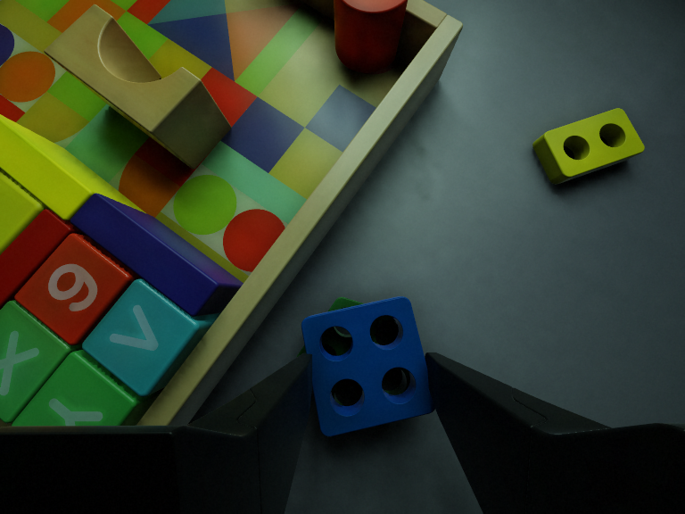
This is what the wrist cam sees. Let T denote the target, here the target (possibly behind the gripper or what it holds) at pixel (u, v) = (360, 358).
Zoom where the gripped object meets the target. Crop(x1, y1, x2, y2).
crop(280, 250, 510, 480)
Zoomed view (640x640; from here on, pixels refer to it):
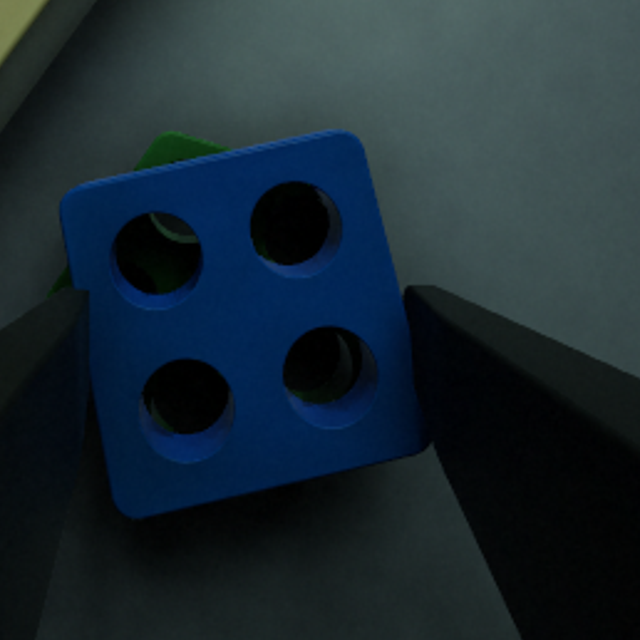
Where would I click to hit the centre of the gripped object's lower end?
[237, 302]
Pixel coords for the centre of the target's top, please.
[222, 301]
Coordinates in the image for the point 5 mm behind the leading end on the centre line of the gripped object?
[240, 311]
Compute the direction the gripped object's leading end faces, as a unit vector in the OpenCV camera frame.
[0.00, 0.15, 0.99]
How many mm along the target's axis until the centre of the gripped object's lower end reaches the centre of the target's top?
Unclear from nearly end-on: probably 0 to 6 mm. A look from the side would settle it.
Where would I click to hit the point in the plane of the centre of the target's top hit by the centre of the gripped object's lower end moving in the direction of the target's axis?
[234, 296]
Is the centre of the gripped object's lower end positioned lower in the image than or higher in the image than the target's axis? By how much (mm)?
higher, 0.7 mm
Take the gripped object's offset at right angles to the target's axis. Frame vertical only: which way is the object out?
Toward the top
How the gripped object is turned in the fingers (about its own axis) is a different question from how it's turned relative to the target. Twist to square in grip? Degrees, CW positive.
+12°
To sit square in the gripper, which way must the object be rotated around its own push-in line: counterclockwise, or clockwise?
It must be rotated clockwise, by 12 degrees.
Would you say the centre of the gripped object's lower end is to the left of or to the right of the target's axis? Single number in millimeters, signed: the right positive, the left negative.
+2.0
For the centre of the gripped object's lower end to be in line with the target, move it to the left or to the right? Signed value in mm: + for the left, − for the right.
+2.0
